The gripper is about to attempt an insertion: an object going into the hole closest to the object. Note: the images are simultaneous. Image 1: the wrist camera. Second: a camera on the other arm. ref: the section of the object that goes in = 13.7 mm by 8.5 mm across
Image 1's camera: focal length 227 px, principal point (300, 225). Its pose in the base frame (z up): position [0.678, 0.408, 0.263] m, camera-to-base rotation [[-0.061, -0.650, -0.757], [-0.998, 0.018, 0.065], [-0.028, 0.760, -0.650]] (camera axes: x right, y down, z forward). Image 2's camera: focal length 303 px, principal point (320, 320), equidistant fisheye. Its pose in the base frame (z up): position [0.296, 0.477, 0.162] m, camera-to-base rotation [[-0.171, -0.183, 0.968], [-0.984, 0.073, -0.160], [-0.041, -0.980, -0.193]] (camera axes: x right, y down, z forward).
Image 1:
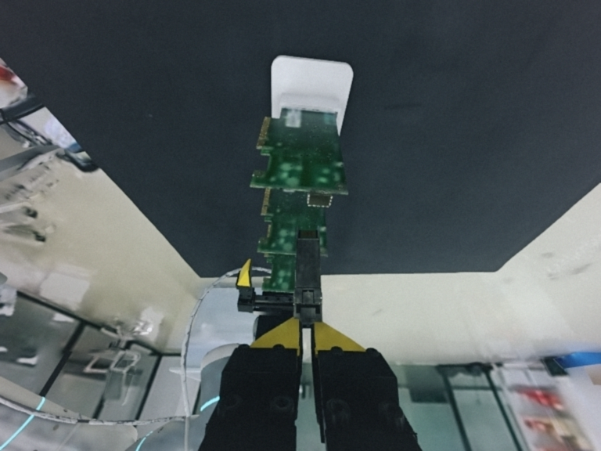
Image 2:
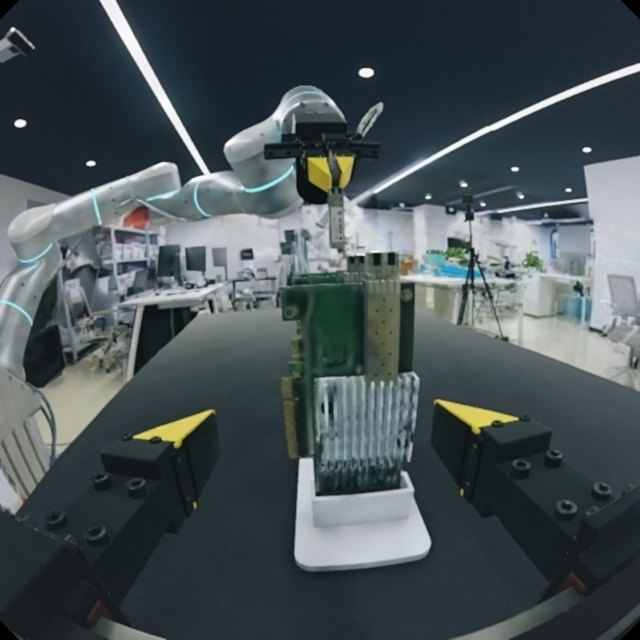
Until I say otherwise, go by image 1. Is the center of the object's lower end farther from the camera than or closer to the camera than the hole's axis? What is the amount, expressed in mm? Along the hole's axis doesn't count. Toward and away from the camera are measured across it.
Farther, 5 mm
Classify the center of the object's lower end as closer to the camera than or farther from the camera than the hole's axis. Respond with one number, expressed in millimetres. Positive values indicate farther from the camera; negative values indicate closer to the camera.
5
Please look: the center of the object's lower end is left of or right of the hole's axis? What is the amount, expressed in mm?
Left, 8 mm
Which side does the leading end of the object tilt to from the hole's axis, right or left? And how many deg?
0°
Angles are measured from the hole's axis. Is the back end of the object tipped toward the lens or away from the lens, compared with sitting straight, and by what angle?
Away from the lens, 3°
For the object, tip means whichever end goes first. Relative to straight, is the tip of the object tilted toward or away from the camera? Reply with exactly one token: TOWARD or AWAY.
TOWARD
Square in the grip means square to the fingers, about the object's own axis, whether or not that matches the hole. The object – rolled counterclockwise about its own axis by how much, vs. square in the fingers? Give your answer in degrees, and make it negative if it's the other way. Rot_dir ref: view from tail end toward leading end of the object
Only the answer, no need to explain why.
3
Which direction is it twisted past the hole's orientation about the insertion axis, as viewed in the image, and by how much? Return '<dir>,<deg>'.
counterclockwise,7
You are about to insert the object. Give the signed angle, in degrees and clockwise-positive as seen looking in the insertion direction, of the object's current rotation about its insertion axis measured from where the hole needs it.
-7°
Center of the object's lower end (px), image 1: (308, 228)
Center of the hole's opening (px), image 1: (319, 200)
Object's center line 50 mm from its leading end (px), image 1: (308, 311)
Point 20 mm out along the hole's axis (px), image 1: (320, 223)
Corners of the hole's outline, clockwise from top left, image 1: (309, 194), (331, 195), (328, 206), (308, 204)
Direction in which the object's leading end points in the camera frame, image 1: [0.02, -0.79, 0.61]
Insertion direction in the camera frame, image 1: [0.03, -0.76, 0.65]
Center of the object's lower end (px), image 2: (337, 248)
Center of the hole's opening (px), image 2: (344, 269)
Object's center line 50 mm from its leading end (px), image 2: (335, 195)
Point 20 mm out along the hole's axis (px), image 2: (343, 248)
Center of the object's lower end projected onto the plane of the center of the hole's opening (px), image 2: (337, 270)
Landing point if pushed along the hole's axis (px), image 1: (308, 206)
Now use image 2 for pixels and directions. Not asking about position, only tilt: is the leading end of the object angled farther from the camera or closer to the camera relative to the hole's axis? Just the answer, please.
Farther
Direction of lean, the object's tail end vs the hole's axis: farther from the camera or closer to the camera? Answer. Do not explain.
Closer
